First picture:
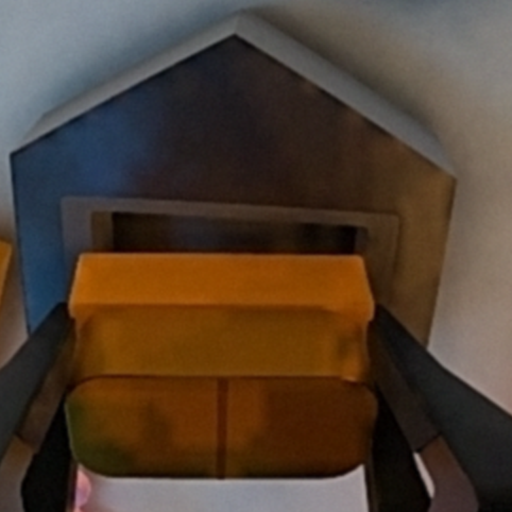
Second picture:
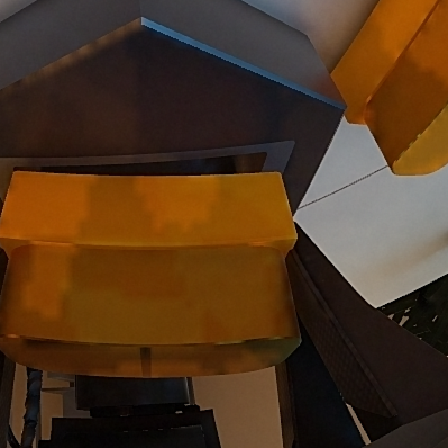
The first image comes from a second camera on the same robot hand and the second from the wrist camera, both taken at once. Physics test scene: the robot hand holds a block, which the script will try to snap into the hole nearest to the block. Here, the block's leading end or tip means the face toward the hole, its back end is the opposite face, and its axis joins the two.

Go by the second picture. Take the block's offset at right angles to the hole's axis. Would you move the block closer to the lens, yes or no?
No

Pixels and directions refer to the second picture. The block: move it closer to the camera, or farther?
Farther

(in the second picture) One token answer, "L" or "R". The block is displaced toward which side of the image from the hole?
R

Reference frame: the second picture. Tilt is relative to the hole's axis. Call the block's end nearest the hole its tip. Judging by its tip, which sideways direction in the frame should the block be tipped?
Left

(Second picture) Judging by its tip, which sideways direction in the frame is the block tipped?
Right

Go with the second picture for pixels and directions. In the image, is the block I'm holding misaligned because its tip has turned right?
Yes

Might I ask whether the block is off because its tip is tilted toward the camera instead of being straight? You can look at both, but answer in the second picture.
No
